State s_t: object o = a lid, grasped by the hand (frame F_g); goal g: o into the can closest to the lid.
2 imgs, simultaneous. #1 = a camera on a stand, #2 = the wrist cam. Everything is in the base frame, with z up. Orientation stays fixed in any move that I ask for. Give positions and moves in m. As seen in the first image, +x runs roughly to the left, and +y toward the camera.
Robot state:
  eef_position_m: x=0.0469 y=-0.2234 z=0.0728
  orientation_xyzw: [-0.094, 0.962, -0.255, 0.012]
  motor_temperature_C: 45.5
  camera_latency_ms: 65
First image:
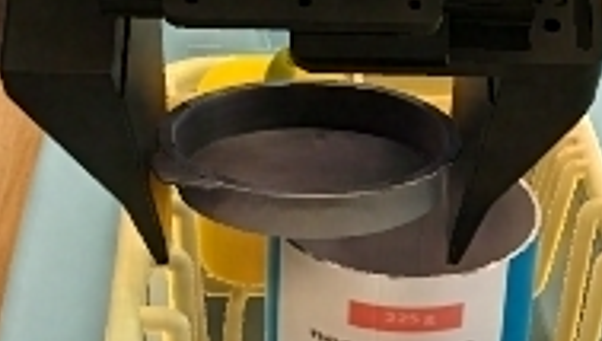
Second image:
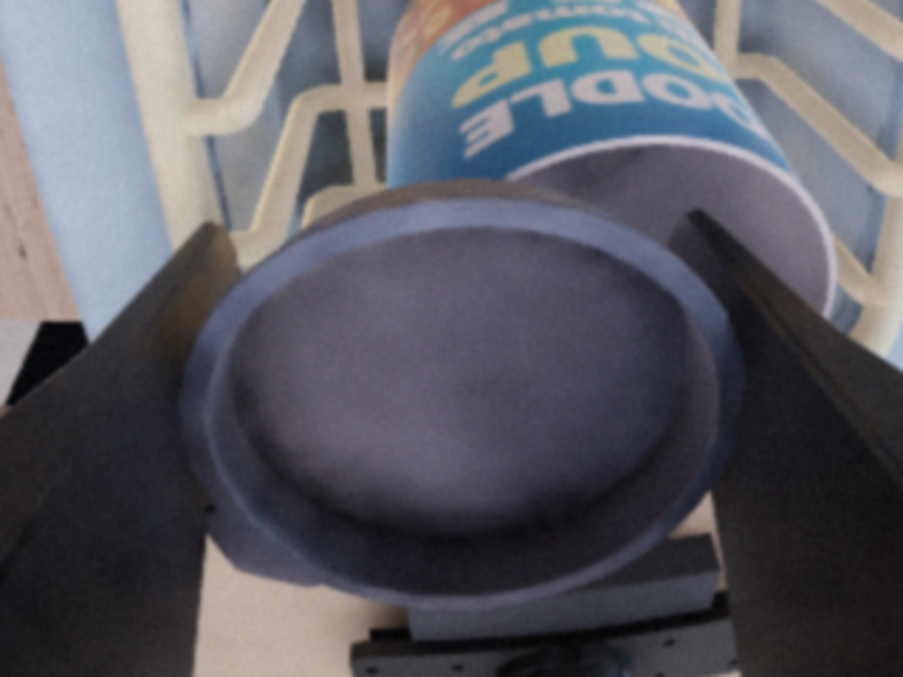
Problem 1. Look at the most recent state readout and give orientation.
[-0.094, 0.962, -0.255, 0.012]
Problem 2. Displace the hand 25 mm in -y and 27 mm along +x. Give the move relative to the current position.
x=0.0270 y=-0.0250 z=0.0000
